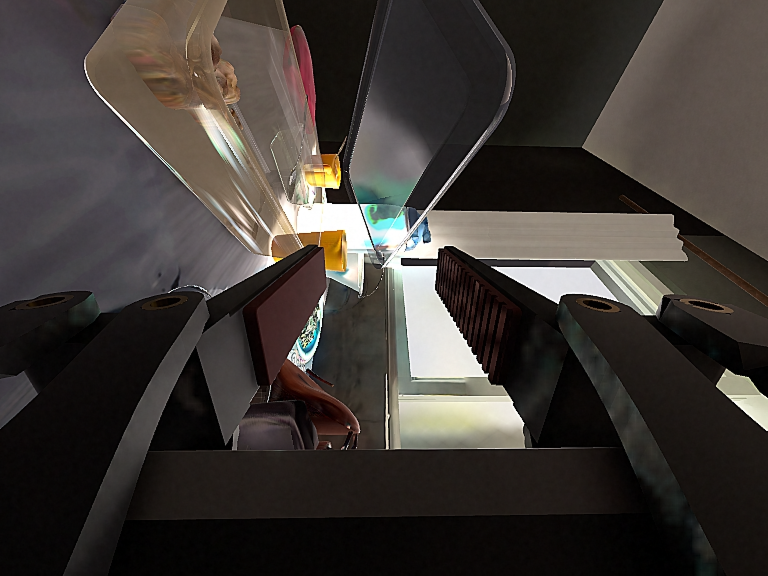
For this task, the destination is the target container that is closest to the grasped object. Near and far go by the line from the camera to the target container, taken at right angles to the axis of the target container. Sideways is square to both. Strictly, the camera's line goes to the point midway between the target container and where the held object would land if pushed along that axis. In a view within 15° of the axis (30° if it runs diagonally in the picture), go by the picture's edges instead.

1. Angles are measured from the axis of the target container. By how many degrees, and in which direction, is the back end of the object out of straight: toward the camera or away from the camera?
26°, away from the camera
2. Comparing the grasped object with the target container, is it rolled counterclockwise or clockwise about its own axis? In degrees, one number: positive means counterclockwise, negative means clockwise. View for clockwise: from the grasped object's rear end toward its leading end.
+3
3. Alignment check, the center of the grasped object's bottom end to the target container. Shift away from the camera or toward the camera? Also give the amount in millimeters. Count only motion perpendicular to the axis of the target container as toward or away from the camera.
Can't tell exactly from this view: somewhere between 12.0 mm away and 28.0 mm away. I'd look again from closer, or from another side.
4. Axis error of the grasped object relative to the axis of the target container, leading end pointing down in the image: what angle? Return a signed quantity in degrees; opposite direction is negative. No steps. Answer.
0
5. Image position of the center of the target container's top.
[297, 151]
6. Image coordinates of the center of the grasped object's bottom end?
[383, 149]
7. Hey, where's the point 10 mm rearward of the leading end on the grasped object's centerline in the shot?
[392, 149]
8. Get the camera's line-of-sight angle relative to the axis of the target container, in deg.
74
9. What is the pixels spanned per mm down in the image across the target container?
1.1
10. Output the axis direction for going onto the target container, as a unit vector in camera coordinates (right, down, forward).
[-1.00, -0.01, -0.03]
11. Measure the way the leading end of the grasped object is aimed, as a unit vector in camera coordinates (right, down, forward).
[-0.89, 0.20, -0.41]
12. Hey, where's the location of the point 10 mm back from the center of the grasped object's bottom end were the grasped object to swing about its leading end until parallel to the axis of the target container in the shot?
[393, 149]
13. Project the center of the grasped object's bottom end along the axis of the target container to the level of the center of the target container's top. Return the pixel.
[291, 147]
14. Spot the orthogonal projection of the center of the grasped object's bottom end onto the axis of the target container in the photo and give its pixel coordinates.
[383, 153]
